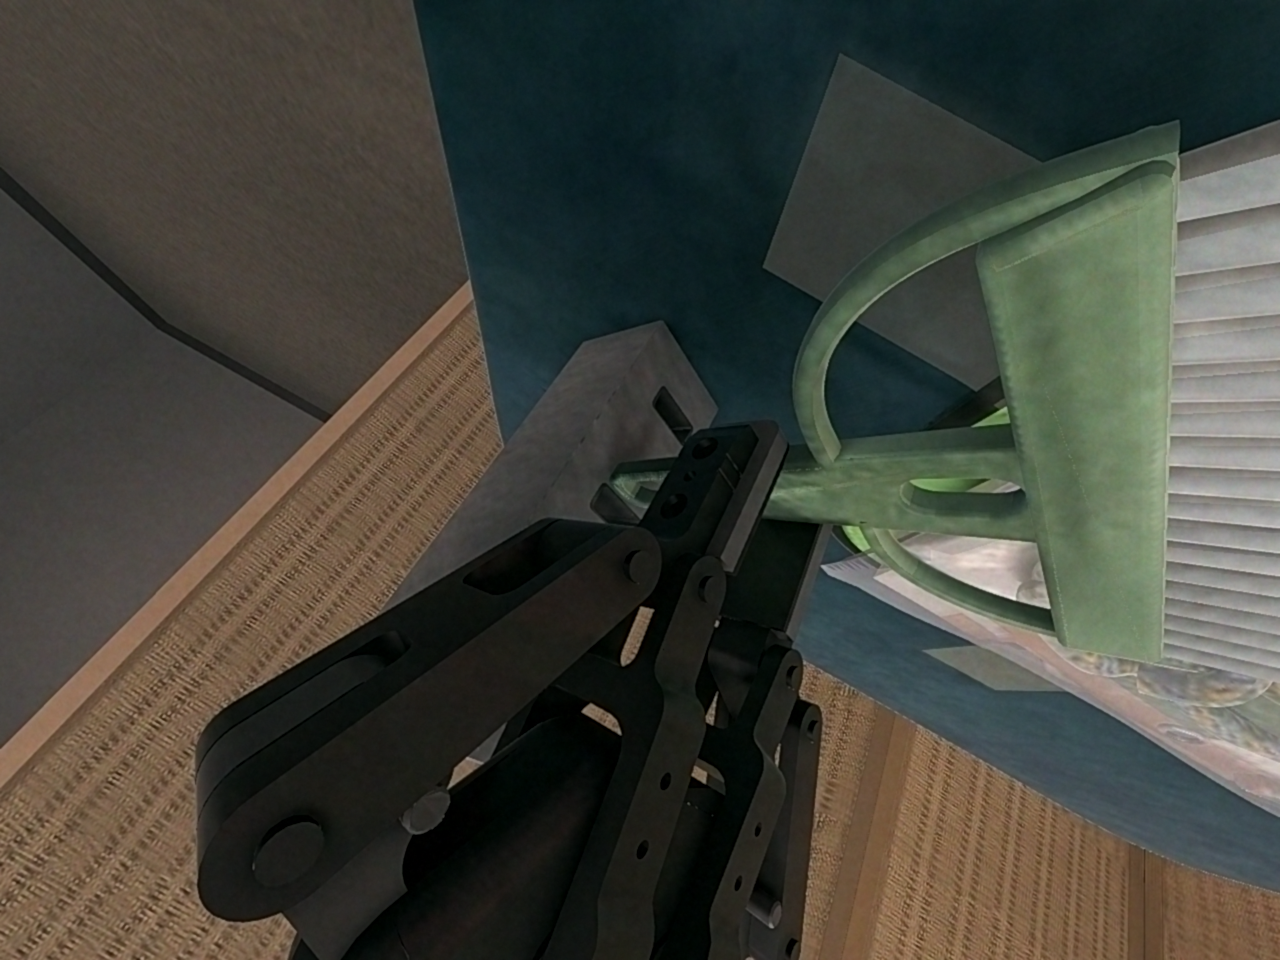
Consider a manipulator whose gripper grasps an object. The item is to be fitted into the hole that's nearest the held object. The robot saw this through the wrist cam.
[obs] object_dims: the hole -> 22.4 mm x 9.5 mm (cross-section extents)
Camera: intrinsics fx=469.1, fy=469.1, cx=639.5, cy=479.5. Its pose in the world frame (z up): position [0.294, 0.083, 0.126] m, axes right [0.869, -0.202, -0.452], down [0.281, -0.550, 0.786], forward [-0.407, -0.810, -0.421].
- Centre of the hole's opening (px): (617, 514)
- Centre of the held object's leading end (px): (618, 484)
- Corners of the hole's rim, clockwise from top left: (605, 484), (640, 521), (628, 543), (591, 507)
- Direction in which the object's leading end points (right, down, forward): [-0.70, -0.01, 0.71]
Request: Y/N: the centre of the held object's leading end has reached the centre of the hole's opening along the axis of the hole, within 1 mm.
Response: Yes
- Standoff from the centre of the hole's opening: 0.2 mm
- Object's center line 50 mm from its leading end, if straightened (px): (742, 491)
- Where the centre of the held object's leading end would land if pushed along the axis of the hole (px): (618, 484)
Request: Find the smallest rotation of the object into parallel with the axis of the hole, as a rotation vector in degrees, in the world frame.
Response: [0, 0, -1]
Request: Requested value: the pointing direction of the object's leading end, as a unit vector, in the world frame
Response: [-0.90, -0.43, 0.01]
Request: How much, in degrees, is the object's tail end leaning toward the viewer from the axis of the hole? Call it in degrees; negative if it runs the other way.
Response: +1
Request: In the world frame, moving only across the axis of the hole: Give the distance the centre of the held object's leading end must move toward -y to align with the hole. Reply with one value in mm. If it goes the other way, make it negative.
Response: +5.9
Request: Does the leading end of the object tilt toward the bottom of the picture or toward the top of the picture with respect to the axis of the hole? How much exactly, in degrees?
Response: Down, 1°
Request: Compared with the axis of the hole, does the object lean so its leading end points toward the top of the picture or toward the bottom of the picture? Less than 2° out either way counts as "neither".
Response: neither
